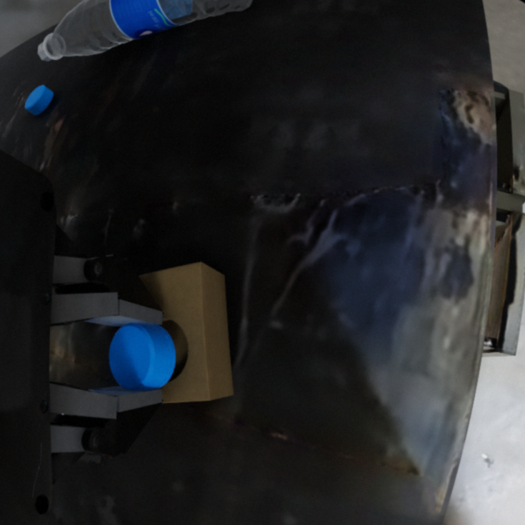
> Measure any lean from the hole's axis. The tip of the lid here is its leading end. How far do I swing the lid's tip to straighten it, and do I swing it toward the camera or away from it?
8°, away from the camera
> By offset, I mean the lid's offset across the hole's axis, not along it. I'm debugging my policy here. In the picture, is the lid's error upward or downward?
Downward
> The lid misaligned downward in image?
Yes
